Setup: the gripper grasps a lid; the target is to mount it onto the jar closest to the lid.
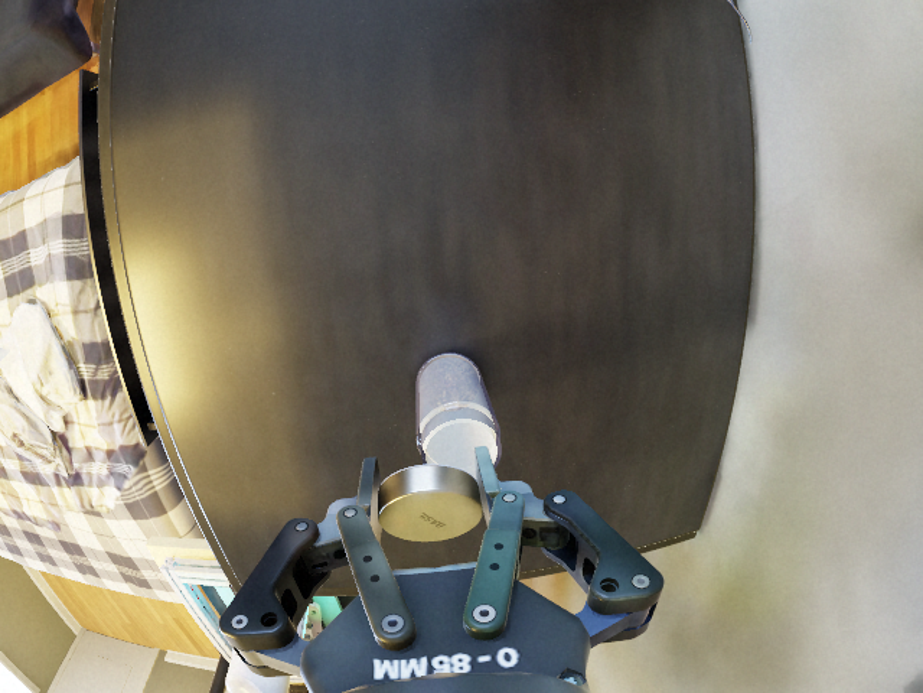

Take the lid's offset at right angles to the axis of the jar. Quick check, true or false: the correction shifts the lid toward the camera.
True

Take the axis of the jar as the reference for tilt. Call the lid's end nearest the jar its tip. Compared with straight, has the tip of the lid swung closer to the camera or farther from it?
closer

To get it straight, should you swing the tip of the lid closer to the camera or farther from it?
farther

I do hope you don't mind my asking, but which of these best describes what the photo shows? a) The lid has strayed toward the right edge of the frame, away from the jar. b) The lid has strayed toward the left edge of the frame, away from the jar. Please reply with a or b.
b
